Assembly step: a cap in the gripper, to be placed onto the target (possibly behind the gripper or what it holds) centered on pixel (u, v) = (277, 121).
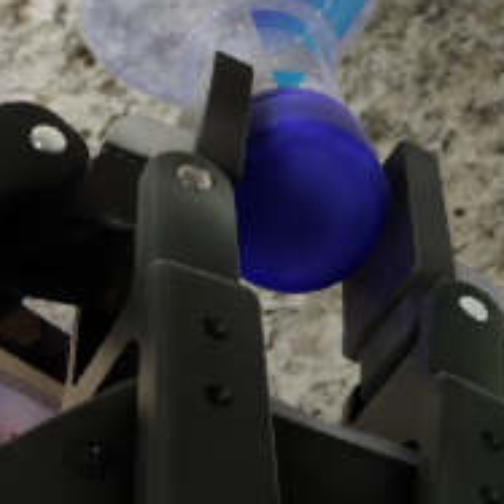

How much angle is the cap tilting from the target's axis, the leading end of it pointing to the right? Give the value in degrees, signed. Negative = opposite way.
+1
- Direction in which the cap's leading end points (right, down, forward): [-0.06, -0.24, 0.97]
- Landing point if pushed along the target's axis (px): [276, 135]

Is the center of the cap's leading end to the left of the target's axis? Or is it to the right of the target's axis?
Left

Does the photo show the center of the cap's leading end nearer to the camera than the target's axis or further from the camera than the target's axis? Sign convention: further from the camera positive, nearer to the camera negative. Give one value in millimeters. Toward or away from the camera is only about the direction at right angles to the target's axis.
+3.1
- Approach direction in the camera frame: [-0.17, -0.52, 0.84]
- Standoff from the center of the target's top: 10.6 mm
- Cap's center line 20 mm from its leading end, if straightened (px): [311, 244]

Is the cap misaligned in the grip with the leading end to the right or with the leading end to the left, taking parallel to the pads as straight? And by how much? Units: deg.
0°

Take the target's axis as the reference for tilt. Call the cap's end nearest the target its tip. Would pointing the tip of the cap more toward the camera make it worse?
No

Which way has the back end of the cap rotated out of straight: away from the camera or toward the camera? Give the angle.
Toward the camera, 19°
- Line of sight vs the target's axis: 36°
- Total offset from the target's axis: 3.3 mm
